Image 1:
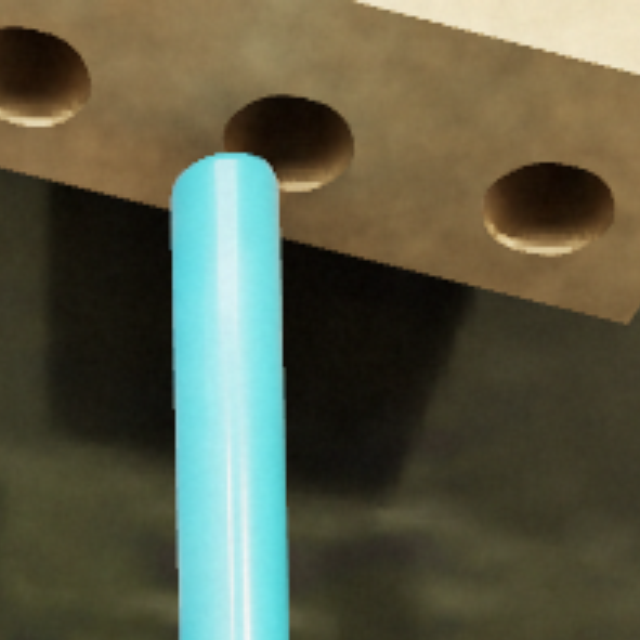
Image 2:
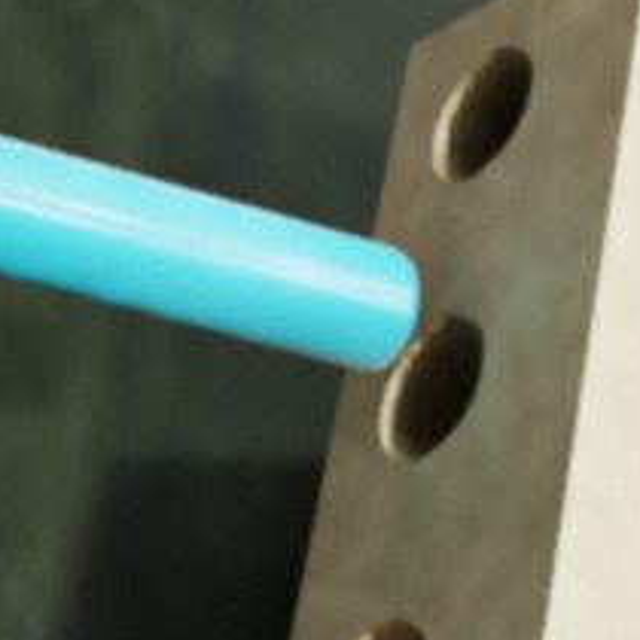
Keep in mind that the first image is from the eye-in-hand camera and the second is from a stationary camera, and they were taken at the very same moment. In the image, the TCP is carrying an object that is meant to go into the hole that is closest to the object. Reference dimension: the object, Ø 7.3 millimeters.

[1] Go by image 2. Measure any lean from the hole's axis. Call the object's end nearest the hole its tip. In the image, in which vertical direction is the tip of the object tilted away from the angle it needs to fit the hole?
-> Up
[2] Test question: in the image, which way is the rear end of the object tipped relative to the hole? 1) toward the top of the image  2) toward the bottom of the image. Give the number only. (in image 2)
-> 2
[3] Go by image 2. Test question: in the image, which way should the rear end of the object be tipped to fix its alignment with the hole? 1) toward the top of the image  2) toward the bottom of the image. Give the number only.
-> 1
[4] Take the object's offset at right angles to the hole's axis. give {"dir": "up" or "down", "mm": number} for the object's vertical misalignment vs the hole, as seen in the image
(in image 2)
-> {"dir": "up", "mm": 2.7}
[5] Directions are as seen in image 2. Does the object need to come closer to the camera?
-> Yes.
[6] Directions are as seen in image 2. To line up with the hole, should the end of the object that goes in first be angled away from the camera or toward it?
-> toward
